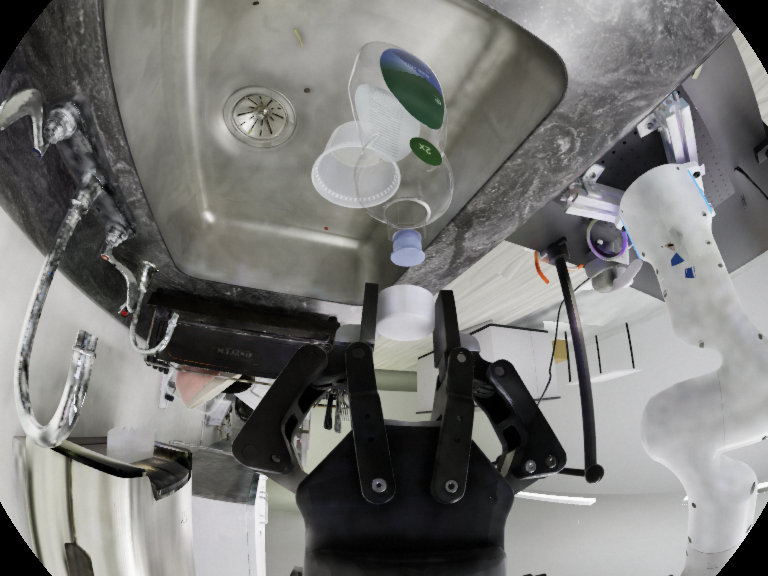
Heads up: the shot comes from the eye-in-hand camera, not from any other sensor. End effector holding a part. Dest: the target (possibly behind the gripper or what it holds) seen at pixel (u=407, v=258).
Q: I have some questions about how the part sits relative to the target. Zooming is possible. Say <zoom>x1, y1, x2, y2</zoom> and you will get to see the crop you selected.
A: <zoom>310, 200, 470, 360</zoom>
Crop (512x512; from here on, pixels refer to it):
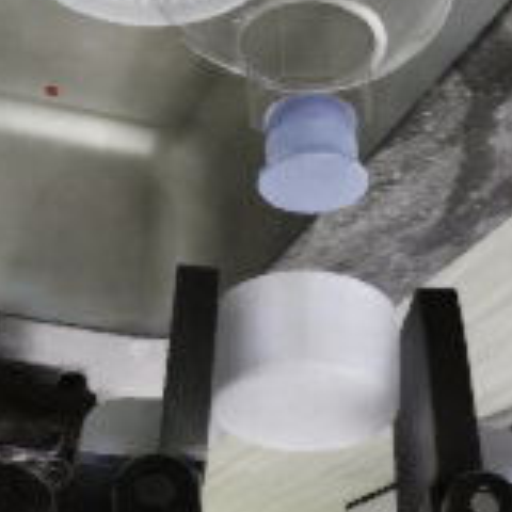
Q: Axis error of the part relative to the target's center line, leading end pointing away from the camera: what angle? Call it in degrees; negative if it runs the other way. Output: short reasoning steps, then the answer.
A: Leading end at [304, 322]
10 mm back along its center line: [303, 373]
If it were straight, that would be at [305, 377]
The difference has a component of 2.9 px nearer to the camera
At about 2.06 px/mm, that's 2.9 / 2.06 = 1.4 mm
Its tail end leans asin(1.4 / 10) = 8° that way, so its leading end points further from the camera
Final answer: 8
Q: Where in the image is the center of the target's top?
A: [312, 186]
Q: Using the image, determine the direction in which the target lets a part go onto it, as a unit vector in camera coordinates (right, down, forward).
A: [0.01, -0.90, 0.43]
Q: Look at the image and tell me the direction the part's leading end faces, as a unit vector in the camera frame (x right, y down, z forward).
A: [0.05, -0.83, 0.55]
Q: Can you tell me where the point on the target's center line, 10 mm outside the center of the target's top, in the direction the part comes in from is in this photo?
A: [314, 233]
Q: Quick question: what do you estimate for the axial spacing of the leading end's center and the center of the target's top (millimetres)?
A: 27.3 mm
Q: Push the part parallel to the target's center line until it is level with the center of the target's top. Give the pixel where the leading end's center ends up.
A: [301, 185]
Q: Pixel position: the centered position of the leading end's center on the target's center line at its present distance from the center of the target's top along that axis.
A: [316, 322]
